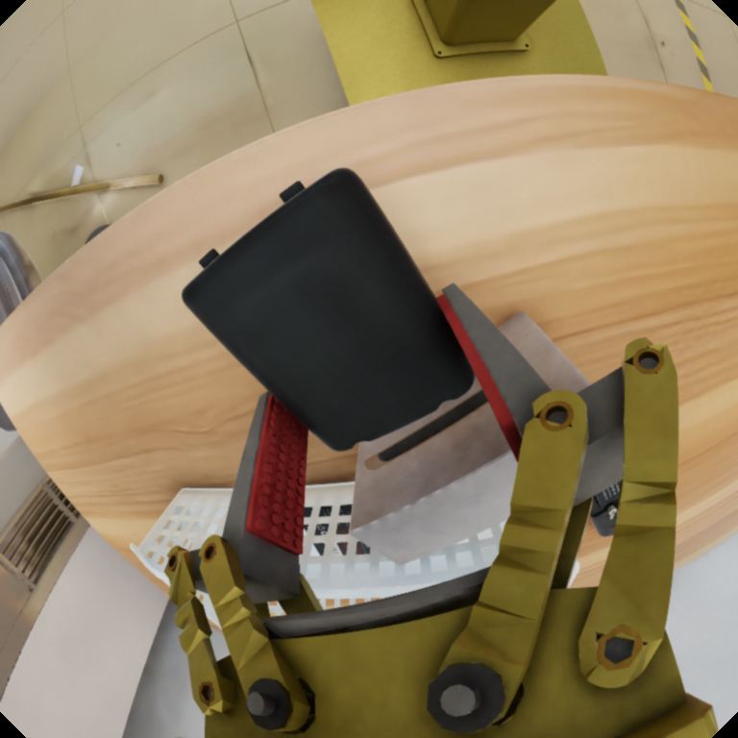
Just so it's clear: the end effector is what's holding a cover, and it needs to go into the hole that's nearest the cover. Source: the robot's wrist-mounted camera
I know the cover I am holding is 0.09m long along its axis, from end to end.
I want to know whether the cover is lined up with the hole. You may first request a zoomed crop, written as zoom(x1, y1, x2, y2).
zoom(200, 230, 600, 630)
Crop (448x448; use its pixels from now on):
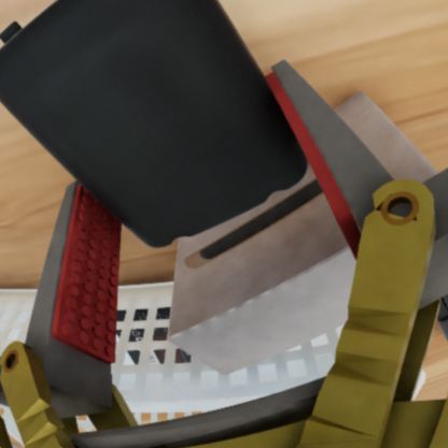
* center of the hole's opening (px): (271, 216)
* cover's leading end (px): (228, 216)
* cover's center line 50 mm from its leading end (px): (140, 109)
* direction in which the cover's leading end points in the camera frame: [0.54, 0.67, 0.51]
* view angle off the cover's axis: 49°
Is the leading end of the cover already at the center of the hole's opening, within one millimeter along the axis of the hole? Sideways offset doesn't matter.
no
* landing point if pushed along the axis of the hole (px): (252, 240)
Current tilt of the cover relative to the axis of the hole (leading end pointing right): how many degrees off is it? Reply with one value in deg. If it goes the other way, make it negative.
-4
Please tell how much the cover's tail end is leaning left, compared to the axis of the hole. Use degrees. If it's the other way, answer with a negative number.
-4
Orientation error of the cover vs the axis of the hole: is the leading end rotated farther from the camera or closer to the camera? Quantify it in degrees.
farther, 11°
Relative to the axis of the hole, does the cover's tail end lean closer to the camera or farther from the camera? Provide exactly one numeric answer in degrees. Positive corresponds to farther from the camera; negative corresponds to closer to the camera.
-11
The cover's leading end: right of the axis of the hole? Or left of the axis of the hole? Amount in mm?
left, 11 mm
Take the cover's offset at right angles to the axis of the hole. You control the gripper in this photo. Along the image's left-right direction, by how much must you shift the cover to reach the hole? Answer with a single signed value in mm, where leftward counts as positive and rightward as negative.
-11 mm
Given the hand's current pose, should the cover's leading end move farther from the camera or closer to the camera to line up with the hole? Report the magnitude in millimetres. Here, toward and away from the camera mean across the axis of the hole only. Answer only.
farther, 3 mm
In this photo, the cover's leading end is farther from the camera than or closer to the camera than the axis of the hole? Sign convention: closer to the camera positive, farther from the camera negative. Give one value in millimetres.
3
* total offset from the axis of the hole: 11 mm
